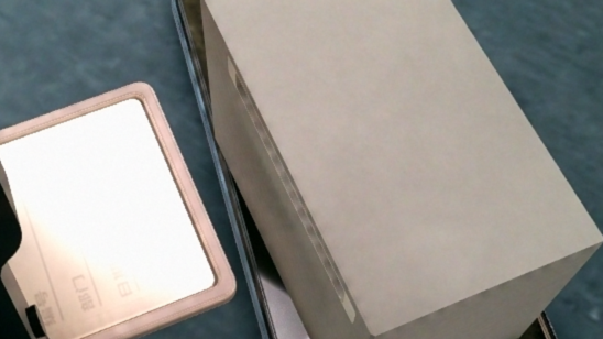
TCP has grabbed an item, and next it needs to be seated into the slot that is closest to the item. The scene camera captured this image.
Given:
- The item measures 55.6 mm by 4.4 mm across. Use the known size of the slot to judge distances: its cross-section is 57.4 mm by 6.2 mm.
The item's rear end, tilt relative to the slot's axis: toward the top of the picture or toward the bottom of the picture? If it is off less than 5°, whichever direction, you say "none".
none
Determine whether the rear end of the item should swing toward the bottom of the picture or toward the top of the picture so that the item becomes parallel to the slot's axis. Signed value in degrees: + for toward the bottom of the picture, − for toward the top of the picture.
0
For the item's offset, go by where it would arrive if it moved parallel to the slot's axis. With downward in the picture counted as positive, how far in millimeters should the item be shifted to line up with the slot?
+7.1 mm
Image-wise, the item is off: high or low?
High
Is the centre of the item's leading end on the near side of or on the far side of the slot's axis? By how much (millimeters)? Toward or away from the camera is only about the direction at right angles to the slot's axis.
Far side, 3.2 mm
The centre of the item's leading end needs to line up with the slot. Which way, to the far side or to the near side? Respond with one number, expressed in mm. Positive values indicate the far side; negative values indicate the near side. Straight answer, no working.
-3.2
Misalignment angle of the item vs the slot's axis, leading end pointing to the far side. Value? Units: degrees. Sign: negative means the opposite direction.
-1
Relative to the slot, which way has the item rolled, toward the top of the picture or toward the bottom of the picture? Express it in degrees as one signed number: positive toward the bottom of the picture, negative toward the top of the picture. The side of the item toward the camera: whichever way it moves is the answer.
-1
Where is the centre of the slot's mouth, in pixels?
[286, 182]
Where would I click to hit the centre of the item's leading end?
[192, 181]
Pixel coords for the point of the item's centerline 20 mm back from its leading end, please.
[103, 215]
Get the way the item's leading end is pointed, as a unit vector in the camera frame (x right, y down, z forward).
[0.92, -0.36, 0.13]
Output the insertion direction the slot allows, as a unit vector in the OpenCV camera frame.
[0.92, -0.36, 0.15]
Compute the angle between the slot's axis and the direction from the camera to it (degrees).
78°
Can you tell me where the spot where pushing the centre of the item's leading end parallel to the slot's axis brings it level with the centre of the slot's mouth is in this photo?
[272, 152]
